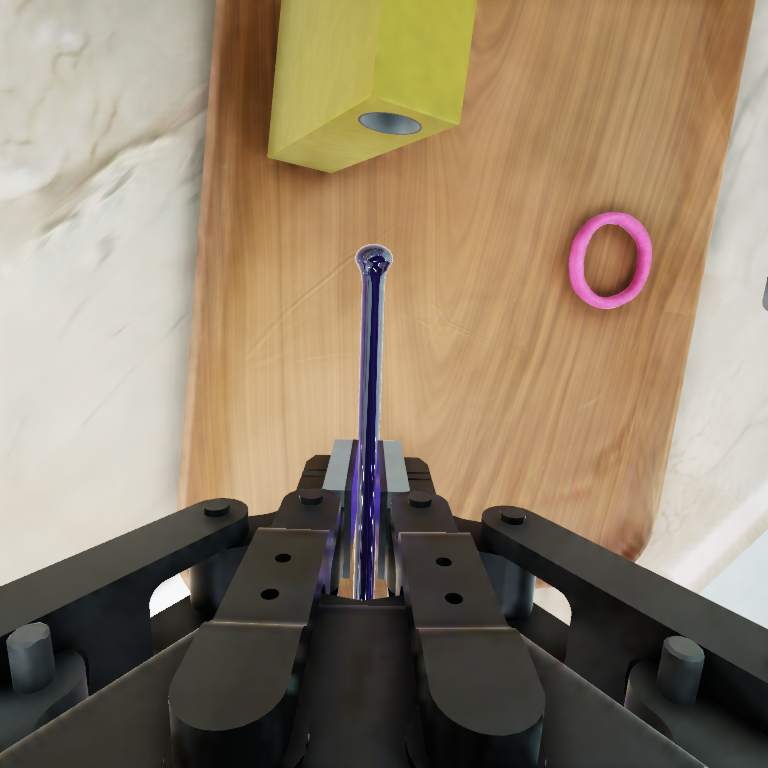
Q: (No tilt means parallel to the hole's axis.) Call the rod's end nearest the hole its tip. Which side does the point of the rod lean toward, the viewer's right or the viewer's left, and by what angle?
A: The viewer's left, 5°

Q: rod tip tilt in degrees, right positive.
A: -5

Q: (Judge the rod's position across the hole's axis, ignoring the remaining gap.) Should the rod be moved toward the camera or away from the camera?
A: toward the camera

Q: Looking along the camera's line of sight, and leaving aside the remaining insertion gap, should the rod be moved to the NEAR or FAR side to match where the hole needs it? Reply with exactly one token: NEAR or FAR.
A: NEAR

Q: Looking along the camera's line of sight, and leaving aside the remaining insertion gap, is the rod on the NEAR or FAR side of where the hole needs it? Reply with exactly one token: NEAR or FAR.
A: FAR
